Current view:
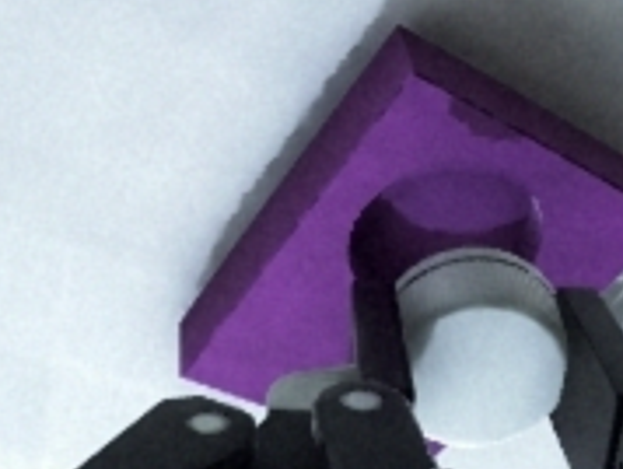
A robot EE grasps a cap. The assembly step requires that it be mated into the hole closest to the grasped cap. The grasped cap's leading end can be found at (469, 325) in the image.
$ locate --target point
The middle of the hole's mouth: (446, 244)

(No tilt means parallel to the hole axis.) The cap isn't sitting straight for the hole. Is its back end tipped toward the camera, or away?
Toward
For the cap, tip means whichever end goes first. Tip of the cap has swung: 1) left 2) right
2
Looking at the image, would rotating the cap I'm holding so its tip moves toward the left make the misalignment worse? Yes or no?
No
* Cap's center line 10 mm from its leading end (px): (476, 360)
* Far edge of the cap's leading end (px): (487, 394)
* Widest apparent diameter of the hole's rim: 198 px
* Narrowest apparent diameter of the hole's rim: 149 px
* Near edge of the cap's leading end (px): (449, 249)
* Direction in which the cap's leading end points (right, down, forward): [0.00, -0.54, 0.84]
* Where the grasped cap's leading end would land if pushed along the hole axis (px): (446, 242)
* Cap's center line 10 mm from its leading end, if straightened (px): (481, 368)
